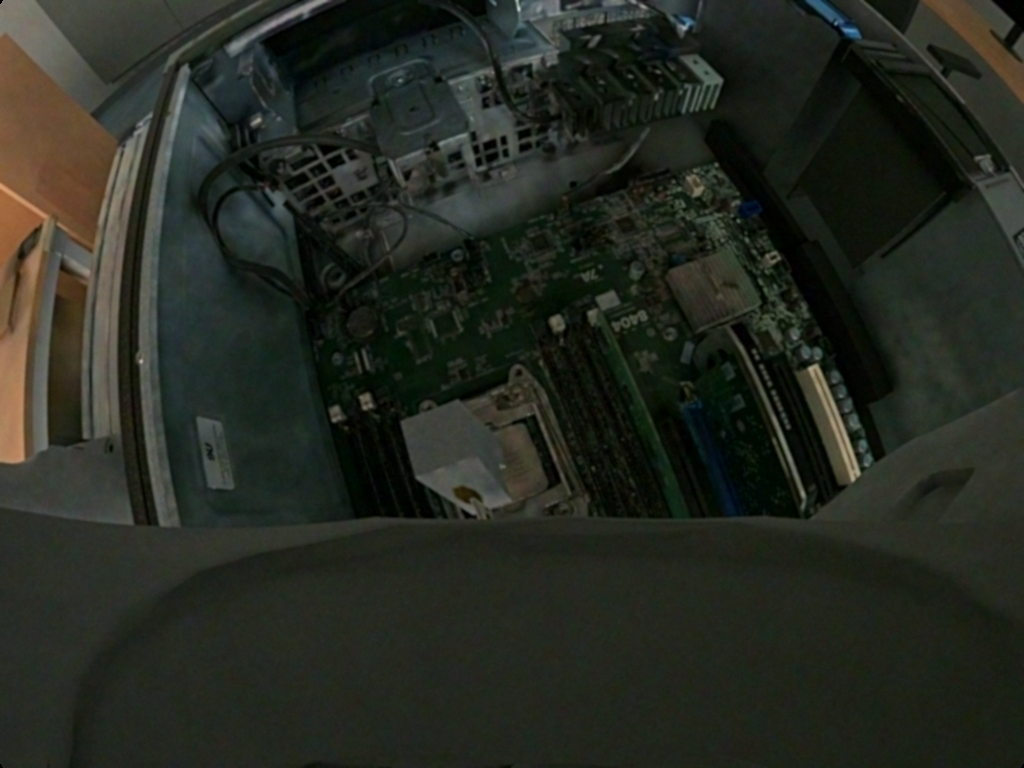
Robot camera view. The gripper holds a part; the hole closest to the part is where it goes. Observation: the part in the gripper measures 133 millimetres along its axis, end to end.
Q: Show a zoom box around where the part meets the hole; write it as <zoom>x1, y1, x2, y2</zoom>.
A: <zoom>420, 420, 520, 520</zoom>
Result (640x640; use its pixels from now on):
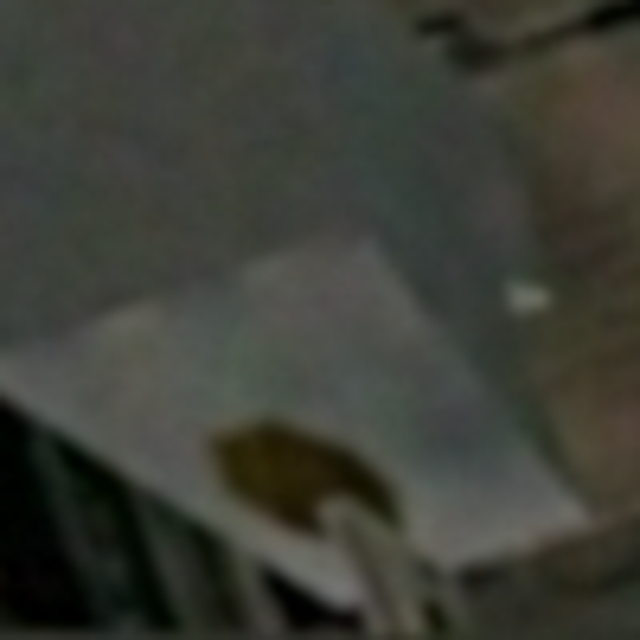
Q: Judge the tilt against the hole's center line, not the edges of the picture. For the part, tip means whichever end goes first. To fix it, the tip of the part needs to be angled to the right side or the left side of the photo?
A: It needs to be angled to the right side.
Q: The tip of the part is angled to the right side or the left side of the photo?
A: It is angled to the left side.
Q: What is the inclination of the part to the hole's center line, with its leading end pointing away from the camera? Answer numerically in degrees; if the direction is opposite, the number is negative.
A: -0.5
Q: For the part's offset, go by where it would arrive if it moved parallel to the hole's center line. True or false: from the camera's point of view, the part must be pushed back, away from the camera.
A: True
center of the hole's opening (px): (316, 491)
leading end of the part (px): (391, 543)
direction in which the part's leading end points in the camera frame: [-0.42, -0.81, 0.40]
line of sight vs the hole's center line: 76.7°
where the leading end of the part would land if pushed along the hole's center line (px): (350, 423)
